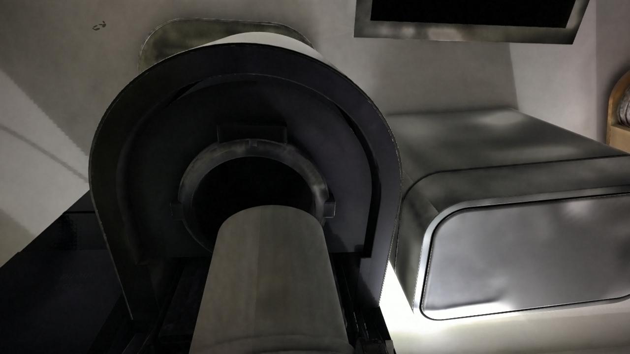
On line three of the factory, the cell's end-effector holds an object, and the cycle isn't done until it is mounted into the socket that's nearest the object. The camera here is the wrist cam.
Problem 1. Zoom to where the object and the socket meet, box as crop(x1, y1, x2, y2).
crop(200, 64, 490, 354)
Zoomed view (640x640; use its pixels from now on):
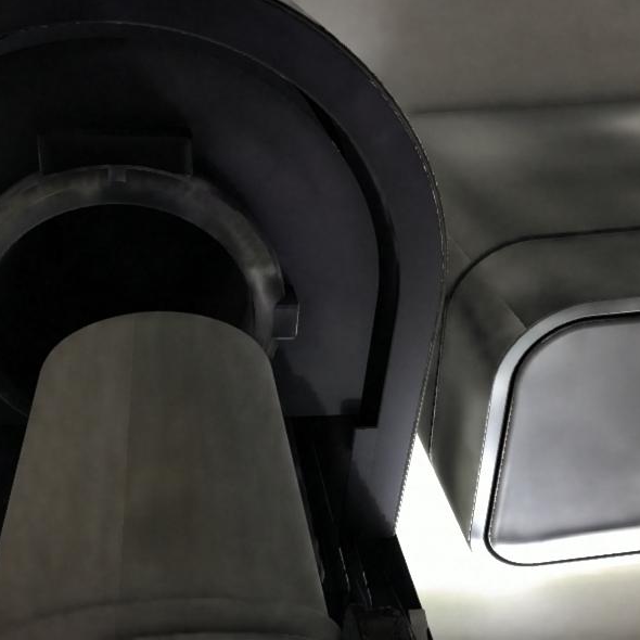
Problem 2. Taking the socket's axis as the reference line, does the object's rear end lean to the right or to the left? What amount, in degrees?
3° right
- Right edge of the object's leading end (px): (269, 381)
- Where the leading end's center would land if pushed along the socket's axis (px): (159, 345)
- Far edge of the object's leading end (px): (150, 436)
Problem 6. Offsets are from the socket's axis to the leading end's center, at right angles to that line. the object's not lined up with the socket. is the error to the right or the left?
to the right
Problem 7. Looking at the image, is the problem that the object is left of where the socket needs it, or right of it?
It's right of it.
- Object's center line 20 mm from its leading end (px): (158, 499)
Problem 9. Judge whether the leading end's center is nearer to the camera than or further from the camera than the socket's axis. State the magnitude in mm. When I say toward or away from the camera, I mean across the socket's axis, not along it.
3 mm further
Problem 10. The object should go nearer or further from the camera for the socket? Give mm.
Nearer, 3 mm.
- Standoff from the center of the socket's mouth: 10 mm
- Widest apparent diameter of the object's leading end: 232 px
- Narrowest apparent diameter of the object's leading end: 128 px
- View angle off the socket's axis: 34°
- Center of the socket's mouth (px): (122, 327)
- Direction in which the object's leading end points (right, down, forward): [-0.10, -0.72, 0.69]
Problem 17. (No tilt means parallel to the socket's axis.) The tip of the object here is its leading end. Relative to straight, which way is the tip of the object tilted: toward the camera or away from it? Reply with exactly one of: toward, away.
toward
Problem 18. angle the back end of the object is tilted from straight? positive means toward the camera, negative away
-19°
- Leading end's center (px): (158, 380)
